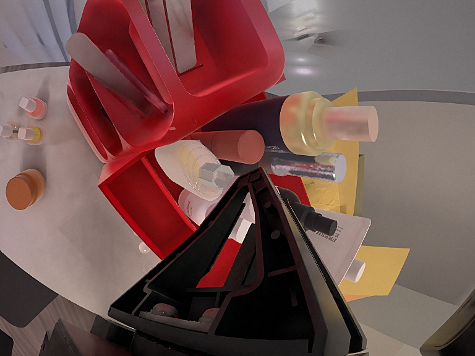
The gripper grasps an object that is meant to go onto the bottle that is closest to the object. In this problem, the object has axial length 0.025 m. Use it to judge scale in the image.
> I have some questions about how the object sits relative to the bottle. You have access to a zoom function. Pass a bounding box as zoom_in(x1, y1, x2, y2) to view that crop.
zoom_in(180, 150, 280, 250)
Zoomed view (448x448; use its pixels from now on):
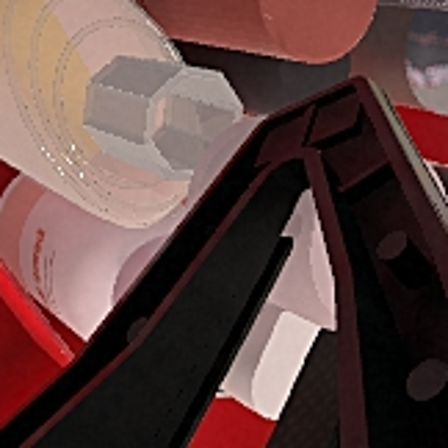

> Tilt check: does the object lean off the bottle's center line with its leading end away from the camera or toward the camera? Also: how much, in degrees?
away, 2°
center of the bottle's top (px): (194, 125)
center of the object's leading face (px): (260, 201)
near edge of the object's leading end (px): (190, 178)
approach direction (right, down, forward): [-0.57, -0.15, 0.80]
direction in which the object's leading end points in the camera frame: [-0.55, -0.11, 0.83]
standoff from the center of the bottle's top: 18.9 mm
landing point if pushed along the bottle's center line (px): (182, 171)
